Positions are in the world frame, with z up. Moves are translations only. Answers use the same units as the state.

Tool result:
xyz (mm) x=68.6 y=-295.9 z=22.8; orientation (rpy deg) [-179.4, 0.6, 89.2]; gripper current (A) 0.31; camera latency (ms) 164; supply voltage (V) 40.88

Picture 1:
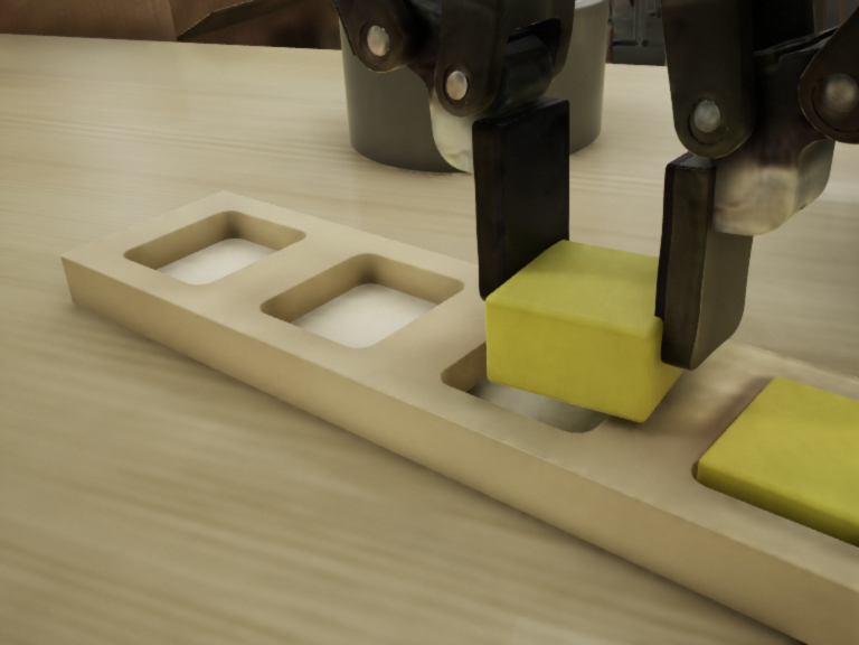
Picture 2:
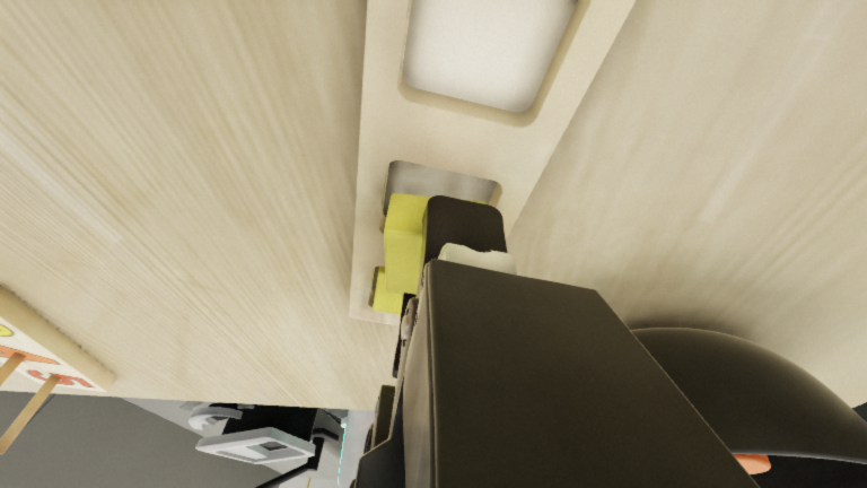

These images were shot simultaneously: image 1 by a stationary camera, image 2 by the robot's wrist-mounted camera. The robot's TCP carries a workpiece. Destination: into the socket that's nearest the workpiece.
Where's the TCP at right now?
x=68.6 y=-295.9 z=22.8

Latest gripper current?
0.31 A
